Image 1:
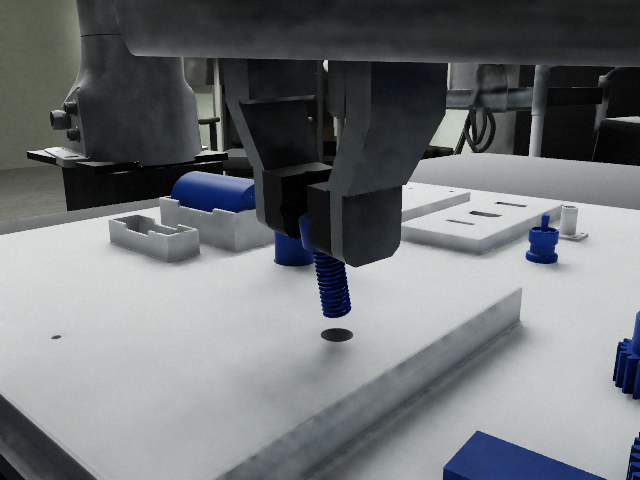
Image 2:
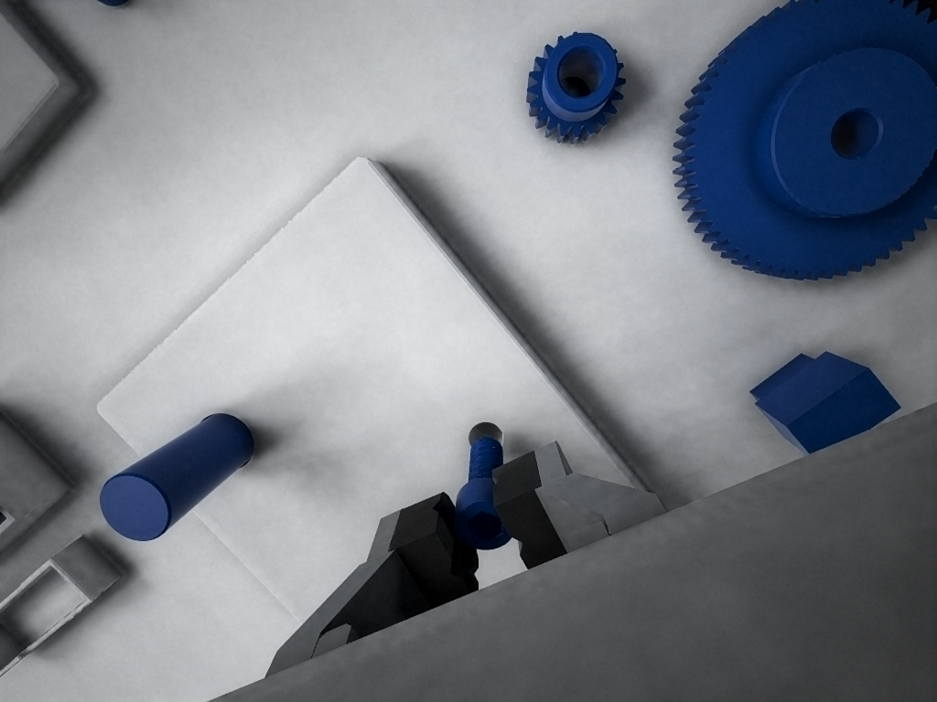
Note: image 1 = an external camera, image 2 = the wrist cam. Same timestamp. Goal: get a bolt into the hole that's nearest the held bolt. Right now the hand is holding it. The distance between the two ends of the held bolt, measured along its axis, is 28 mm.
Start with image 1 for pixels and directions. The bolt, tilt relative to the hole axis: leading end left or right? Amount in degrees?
right, 8.3 deg
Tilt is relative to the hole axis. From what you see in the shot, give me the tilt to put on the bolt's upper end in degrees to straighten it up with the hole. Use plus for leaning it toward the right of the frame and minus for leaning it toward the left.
8.3°
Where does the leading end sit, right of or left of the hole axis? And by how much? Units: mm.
right, 0.1 mm
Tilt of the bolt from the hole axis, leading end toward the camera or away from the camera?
away
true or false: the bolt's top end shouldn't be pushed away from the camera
false
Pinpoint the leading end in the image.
[337, 311]
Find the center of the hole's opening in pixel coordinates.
[337, 334]
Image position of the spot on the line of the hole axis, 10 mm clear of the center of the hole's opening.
[337, 301]
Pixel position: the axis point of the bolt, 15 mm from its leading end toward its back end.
[329, 261]
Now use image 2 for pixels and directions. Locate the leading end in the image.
[486, 449]
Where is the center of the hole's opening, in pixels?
[486, 438]
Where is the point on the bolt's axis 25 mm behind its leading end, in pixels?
[485, 515]
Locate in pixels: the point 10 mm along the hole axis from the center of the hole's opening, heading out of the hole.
[483, 454]
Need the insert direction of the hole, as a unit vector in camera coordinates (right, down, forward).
[0.09, -0.23, 0.97]
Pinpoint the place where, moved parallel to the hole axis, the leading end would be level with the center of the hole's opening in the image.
[488, 438]
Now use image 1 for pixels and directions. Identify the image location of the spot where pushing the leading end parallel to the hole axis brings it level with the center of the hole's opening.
[337, 335]
